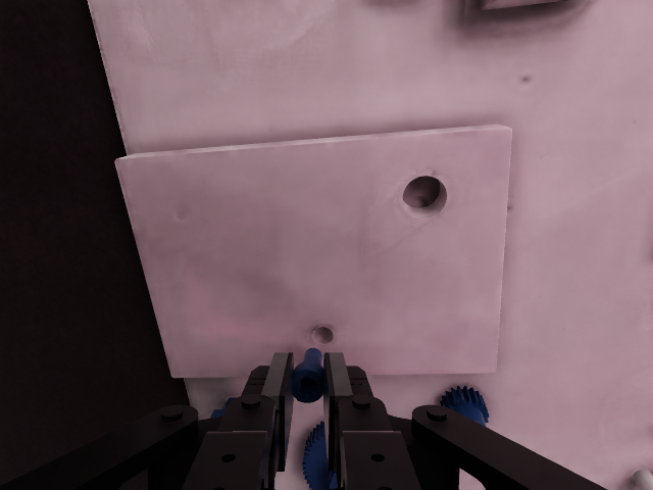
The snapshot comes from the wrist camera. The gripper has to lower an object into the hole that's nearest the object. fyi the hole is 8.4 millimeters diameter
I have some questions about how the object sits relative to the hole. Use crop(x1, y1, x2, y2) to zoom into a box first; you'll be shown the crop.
crop(250, 320, 370, 440)
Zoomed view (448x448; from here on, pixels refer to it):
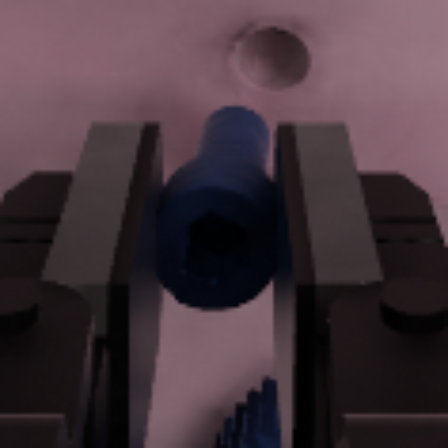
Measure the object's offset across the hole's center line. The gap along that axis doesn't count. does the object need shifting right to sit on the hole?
yes
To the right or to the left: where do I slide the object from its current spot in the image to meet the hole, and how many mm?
To the right, 2.5 mm
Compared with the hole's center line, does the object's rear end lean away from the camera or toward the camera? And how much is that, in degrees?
Toward, 14°
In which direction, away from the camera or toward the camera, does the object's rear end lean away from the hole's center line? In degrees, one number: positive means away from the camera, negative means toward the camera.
-14
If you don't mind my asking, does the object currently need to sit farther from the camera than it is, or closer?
closer
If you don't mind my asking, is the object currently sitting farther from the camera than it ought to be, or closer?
farther
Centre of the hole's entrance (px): [272, 60]
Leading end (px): [235, 137]
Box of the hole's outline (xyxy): [238, 29, 307, 90]
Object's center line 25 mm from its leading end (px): [215, 241]
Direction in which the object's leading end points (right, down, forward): [0.05, -0.12, 0.99]
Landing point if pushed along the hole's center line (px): [249, 68]
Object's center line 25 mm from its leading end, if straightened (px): [204, 298]
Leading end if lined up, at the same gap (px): [261, 129]
